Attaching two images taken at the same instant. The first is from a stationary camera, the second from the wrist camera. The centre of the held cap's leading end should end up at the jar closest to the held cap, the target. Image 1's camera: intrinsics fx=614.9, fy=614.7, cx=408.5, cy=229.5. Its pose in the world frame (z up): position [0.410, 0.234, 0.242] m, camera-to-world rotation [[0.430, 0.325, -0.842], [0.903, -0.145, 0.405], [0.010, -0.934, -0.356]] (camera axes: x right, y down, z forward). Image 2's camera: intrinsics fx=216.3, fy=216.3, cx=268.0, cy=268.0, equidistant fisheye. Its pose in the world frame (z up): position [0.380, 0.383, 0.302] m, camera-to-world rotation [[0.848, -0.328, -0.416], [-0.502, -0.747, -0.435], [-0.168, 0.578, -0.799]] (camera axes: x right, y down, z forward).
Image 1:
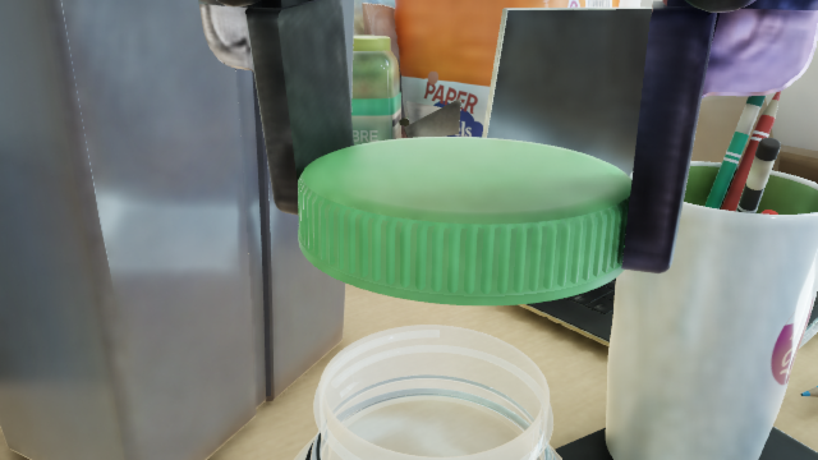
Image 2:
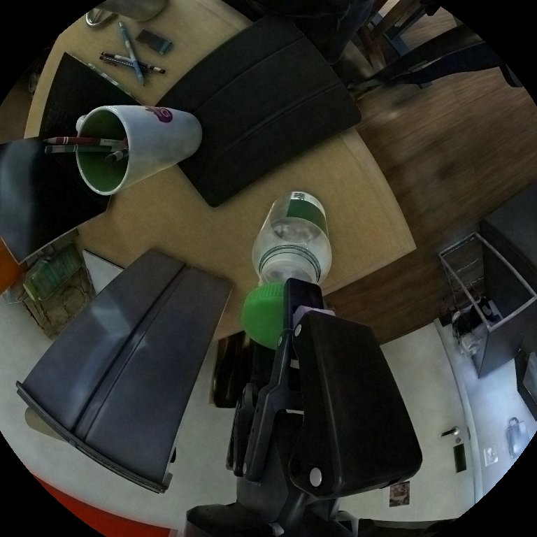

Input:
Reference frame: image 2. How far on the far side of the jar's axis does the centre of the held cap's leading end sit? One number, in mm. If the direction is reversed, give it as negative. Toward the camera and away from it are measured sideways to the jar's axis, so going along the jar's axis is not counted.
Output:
-5

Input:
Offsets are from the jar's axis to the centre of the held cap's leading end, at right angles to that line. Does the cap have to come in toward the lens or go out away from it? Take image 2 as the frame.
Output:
out

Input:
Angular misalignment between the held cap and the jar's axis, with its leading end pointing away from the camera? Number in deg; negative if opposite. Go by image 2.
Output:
0

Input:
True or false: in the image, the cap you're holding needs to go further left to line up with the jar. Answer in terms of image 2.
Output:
True

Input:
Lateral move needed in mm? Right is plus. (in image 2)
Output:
-2 mm
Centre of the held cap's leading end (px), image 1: (462, 232)
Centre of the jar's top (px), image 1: (433, 380)
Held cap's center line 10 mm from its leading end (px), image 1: (464, 179)
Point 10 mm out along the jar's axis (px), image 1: (434, 338)
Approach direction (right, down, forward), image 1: [-0.01, 0.93, 0.36]
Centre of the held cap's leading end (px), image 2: (285, 315)
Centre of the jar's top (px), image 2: (287, 287)
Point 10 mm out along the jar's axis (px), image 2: (285, 296)
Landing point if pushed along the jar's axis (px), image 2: (290, 283)
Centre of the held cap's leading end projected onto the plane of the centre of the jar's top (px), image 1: (455, 388)
